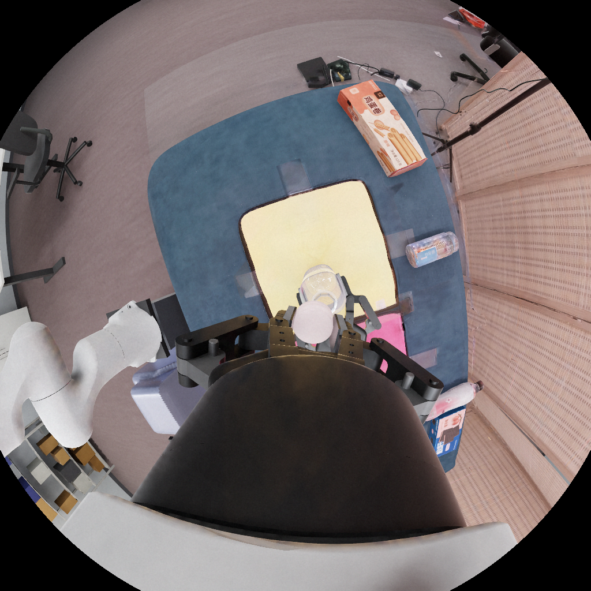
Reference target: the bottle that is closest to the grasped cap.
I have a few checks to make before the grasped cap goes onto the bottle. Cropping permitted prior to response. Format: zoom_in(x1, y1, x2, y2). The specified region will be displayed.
zoom_in(270, 240, 370, 340)
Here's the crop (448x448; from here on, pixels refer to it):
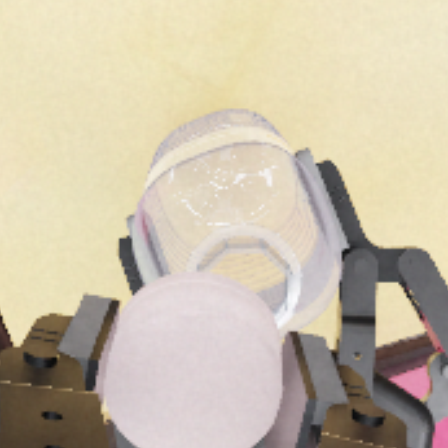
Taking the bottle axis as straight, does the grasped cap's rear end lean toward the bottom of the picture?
yes
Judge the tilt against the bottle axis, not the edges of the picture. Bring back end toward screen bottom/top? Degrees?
Toward screen top, 10°
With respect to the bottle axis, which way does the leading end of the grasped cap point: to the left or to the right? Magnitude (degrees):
2 deg right
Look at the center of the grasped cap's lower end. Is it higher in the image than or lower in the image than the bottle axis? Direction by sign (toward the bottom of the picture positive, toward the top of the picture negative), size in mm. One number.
-8.1
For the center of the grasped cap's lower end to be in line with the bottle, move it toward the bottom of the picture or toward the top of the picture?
down
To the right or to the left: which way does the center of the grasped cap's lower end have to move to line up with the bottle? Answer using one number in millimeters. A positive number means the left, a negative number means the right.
-12.7
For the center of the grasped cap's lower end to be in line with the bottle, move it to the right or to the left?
right
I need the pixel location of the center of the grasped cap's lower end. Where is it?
[196, 348]
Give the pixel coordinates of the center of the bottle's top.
[245, 296]
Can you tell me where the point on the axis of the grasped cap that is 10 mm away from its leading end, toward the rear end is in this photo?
[194, 374]
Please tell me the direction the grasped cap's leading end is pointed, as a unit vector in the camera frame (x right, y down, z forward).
[0.12, -0.38, 0.92]
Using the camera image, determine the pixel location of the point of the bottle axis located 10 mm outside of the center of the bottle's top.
[247, 306]
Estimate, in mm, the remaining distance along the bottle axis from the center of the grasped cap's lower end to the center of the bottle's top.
Unclear at this size: probably 53 to 81 mm. A closer look would settle it.
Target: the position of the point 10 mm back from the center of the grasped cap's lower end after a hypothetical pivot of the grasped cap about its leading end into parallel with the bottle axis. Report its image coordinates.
[196, 365]
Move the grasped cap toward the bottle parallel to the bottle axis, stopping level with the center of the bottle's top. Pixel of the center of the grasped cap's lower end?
[196, 264]
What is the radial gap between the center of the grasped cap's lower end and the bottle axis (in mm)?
15.1
